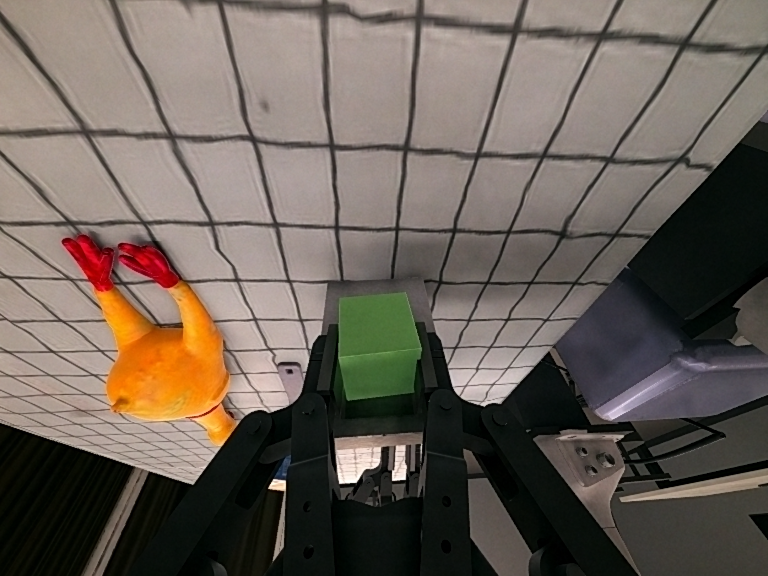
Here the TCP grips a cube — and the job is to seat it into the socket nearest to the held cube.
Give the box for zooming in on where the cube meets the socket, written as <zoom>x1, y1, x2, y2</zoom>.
<zoom>270, 300, 450, 480</zoom>
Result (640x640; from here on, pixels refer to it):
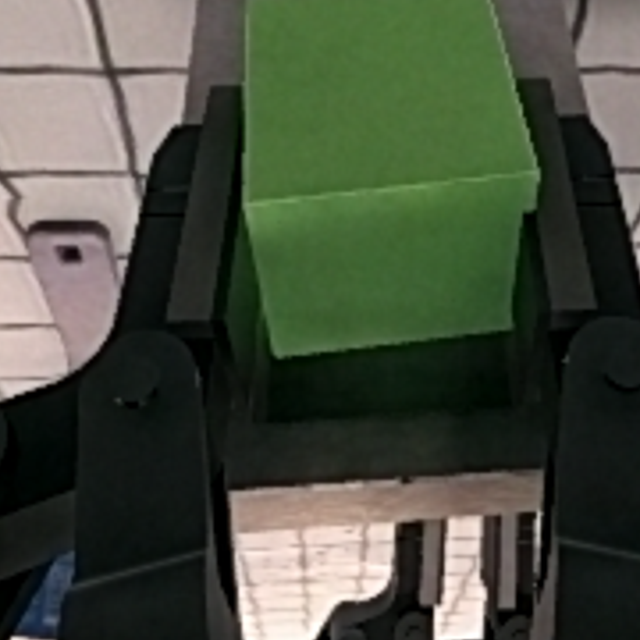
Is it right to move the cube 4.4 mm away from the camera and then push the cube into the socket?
No. That move goes the wrong way. Swing the cube's rear end 5.7° towards the camera, pivoting on its leading end. Twist it 3.5° clockwise, as seen from its rear end. Shift the cube 4.4 mm towards the camera. Then push it straight in.
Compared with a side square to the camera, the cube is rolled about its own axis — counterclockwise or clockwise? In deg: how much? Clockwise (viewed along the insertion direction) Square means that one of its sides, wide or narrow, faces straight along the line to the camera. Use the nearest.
4.0° counterclockwise
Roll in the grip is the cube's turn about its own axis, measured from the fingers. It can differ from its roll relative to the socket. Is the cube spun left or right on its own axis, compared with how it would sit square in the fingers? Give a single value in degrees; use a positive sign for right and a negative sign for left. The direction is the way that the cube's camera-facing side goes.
5.5
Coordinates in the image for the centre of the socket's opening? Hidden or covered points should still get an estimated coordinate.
(382, 278)
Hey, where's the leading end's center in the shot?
(384, 231)
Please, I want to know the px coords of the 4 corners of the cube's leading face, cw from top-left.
(270, 148), (473, 127), (519, 329), (273, 359)
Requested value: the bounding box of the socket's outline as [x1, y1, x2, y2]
[252, 158, 524, 425]
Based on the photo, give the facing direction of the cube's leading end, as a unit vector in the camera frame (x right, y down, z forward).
[0.01, 0.77, 0.64]
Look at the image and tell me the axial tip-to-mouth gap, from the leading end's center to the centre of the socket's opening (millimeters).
6.6
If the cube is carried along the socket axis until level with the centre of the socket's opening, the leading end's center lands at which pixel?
(385, 251)
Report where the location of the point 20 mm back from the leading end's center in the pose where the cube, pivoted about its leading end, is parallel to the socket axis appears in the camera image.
(380, 161)
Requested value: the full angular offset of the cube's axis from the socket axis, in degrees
5.8
